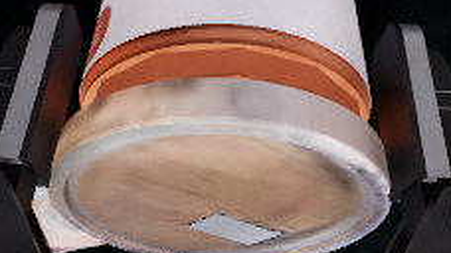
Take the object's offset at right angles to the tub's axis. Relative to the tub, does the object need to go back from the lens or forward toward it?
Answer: Back from the lens, 4.4 mm.

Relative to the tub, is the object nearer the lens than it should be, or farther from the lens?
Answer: Nearer
